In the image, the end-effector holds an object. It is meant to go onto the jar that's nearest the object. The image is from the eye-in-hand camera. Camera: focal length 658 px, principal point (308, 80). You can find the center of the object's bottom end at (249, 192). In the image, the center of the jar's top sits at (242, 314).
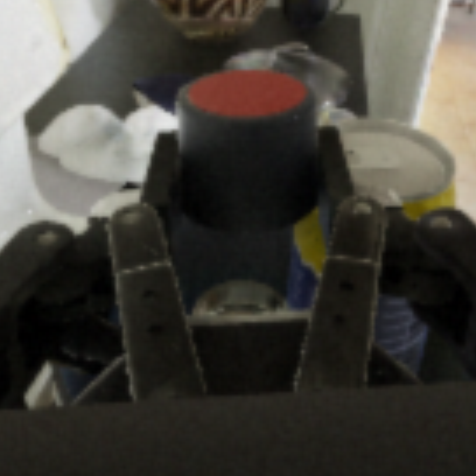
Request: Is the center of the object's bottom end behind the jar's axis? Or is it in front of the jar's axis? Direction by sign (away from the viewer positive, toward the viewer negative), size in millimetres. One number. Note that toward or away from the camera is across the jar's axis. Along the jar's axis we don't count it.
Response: 1.8

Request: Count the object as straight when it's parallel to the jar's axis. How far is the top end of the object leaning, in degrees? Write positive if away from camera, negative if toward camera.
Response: +3°
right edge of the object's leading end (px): (321, 191)
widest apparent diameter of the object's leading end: 144 px
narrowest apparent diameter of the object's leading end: 76 px
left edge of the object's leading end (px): (177, 193)
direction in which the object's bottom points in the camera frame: [-0.02, 0.93, 0.37]
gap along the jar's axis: 48.5 mm
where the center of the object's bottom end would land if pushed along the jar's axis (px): (242, 310)
